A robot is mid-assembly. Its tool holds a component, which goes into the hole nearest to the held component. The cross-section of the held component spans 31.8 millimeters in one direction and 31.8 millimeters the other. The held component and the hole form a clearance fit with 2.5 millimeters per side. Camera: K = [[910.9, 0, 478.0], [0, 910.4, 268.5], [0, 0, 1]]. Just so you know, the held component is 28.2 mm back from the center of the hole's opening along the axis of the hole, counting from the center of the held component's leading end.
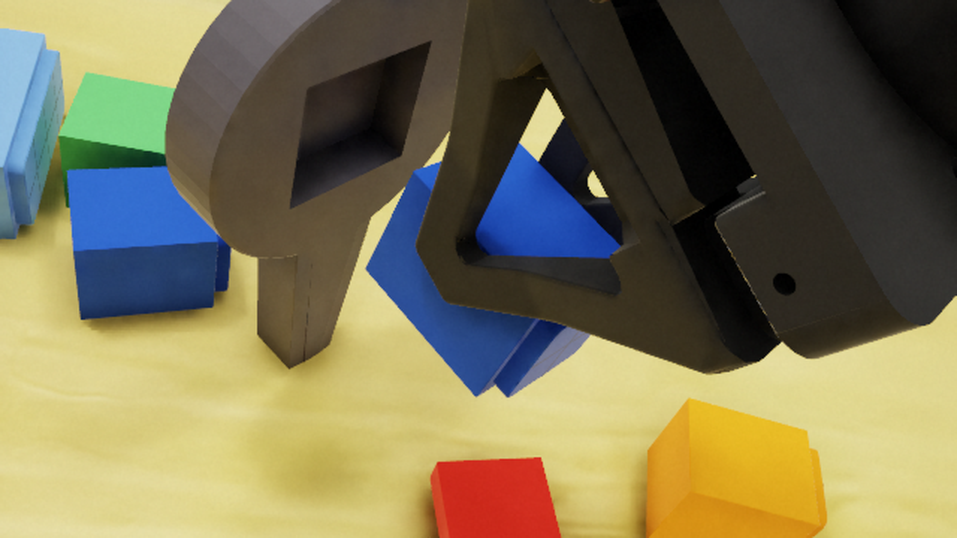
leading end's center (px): (438,201)
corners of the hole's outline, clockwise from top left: (307,88), (432,40), (401,155), (289,209)
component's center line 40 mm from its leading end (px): (558,332)
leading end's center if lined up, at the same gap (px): (441,200)
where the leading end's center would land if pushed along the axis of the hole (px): (356,127)
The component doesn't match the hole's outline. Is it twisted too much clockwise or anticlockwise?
clockwise
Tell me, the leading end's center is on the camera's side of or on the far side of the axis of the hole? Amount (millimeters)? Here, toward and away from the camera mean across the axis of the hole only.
camera's side, 0.9 mm
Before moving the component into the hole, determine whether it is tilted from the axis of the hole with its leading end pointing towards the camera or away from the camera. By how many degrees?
towards, 3°
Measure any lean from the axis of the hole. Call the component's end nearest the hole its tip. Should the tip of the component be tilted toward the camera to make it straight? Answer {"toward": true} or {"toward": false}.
{"toward": false}
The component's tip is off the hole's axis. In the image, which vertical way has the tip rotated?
Up
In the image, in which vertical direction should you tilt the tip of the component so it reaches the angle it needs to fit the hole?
Down
